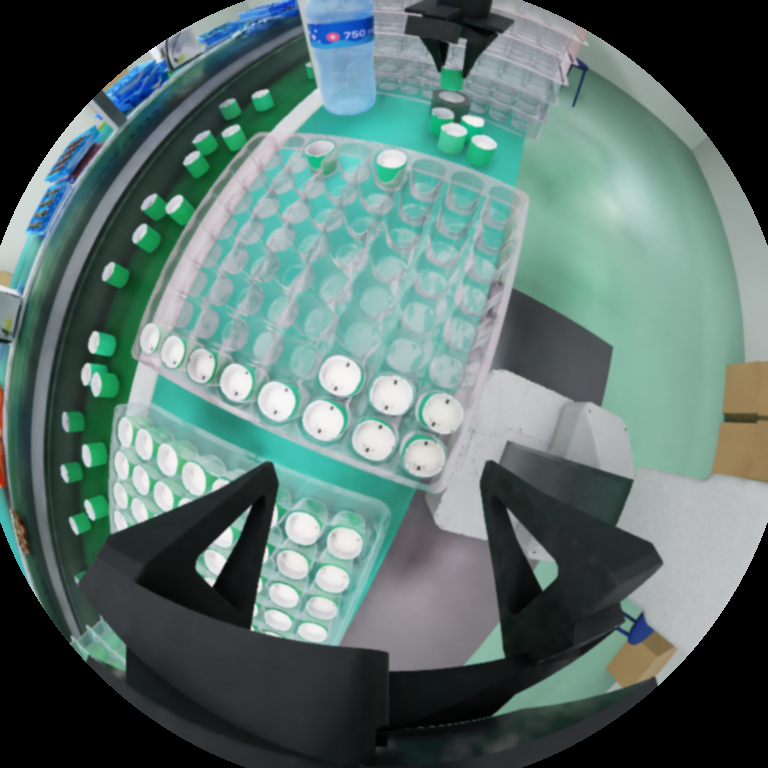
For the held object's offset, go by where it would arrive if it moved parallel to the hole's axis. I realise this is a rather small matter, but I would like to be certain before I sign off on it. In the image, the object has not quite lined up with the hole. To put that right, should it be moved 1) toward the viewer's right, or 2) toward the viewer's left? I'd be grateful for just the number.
1
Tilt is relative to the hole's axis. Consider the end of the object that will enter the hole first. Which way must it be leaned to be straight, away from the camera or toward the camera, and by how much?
Away from the camera, 12.6°
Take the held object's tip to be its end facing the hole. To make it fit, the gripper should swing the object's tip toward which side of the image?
Left
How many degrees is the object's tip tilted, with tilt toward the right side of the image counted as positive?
5.4°
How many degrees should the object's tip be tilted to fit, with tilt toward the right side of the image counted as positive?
-5.4°
